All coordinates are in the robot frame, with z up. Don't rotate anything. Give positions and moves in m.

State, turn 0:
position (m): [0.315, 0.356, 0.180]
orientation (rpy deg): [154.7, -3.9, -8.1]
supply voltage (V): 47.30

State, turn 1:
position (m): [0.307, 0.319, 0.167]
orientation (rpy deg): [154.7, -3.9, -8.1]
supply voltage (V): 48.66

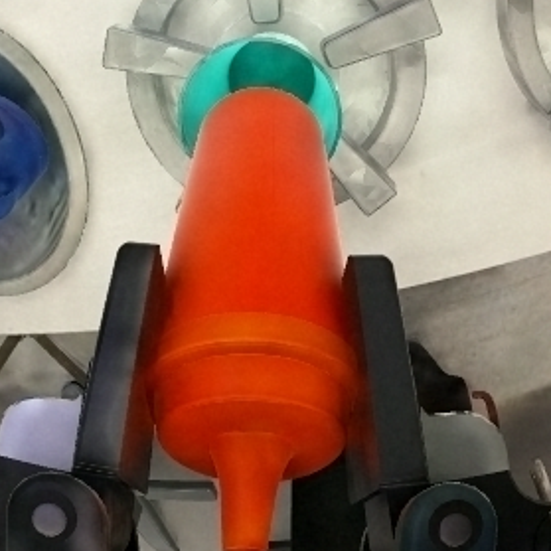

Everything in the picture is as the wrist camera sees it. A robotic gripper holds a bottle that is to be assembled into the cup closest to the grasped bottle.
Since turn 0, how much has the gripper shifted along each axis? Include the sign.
[-0.008, -0.037, -0.013]
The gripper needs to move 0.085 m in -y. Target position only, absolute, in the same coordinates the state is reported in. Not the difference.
[0.307, 0.234, 0.167]
